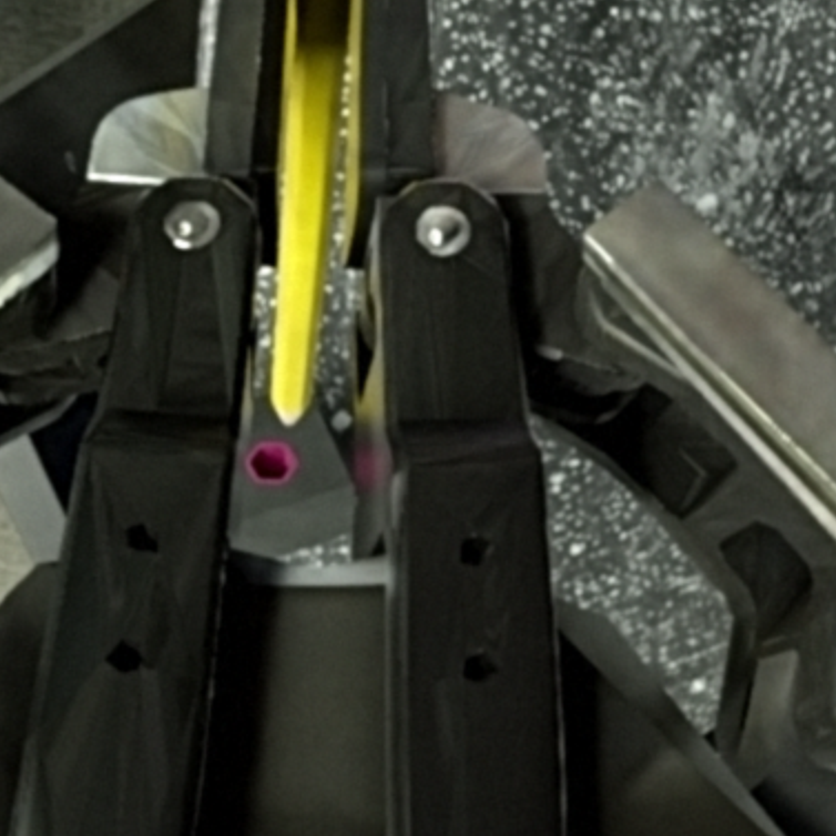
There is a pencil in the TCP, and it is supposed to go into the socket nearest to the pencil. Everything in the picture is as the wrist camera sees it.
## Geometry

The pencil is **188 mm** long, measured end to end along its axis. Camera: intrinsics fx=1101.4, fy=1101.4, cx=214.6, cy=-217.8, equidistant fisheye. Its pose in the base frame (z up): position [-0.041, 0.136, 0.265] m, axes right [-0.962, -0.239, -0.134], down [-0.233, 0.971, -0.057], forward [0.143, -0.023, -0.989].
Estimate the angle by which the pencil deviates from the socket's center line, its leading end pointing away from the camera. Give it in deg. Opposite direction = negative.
1.1
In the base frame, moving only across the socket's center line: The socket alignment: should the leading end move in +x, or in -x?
+x
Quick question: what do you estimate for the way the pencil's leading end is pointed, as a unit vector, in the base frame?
[-0.14, 0.83, -0.53]
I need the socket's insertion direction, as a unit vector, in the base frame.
[-0.23, 0.82, -0.53]
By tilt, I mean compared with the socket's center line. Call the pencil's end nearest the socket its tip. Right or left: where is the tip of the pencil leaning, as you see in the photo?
left
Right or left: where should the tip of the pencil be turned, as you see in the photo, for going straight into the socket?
right
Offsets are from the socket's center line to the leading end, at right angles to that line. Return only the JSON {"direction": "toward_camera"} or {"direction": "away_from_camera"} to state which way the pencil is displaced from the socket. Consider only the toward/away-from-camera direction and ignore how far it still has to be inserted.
{"direction": "toward_camera"}
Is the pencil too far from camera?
No
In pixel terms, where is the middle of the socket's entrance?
[271, 462]
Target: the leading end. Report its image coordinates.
[288, 427]
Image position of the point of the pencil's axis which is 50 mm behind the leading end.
[301, 290]
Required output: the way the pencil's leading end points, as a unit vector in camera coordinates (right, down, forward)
[0.01, 0.87, 0.49]
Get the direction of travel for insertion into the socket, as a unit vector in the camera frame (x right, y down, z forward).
[0.09, 0.88, 0.47]
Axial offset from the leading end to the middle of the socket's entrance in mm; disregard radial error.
27 mm
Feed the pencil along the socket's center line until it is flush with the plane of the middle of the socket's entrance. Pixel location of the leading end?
[294, 483]
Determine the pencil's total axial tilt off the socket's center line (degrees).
4.9 deg
